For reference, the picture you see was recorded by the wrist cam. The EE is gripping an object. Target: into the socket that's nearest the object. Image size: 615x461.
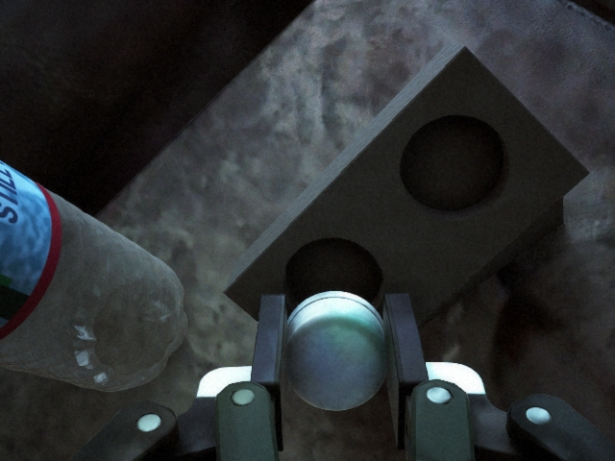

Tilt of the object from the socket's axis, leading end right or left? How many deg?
Left, 4°
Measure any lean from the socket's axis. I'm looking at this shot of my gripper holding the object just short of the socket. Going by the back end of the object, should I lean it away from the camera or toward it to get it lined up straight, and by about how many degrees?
Away from the camera, 7°
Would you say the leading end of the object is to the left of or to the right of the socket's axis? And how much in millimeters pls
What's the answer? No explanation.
Right, 2 mm
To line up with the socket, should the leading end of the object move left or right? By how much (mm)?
Left, 2 mm
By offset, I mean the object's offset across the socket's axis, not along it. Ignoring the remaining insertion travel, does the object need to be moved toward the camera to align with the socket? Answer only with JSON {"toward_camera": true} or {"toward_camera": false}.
{"toward_camera": true}
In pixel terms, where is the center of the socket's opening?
(332, 285)
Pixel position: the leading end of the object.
(335, 340)
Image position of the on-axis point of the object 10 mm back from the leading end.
(336, 354)
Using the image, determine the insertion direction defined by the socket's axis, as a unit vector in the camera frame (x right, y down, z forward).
[0.07, -0.33, 0.94]
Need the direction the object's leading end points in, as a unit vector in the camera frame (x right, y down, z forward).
[0.00, -0.21, 0.98]
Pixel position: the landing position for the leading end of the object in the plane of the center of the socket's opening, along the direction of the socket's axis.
(336, 317)
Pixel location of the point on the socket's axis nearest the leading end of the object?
(330, 306)
